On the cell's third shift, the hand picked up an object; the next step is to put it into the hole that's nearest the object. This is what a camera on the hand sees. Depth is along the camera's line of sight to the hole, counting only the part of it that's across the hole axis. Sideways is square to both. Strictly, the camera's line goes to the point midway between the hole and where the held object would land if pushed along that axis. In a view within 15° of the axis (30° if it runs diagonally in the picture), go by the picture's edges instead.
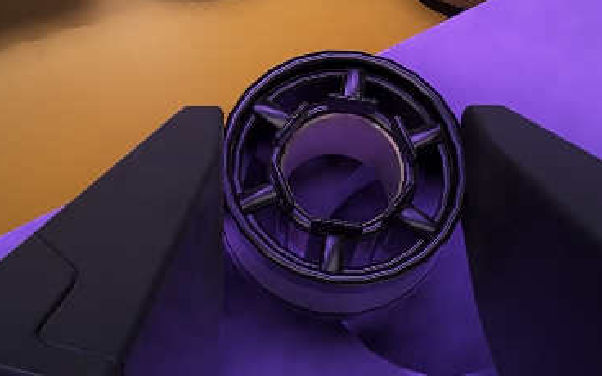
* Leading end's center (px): (333, 207)
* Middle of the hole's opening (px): (437, 254)
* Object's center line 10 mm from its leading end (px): (341, 174)
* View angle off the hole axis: 21.4 deg
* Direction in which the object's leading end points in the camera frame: [-0.05, 0.47, 0.88]
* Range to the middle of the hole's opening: 12.5 cm
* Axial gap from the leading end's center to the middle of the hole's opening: 1.8 mm
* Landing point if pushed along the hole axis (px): (332, 212)
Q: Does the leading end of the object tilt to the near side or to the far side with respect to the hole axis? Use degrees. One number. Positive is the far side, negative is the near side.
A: 1.5
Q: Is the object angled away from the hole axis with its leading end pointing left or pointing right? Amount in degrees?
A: 0.1 deg right
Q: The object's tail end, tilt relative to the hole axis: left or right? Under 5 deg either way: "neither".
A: neither
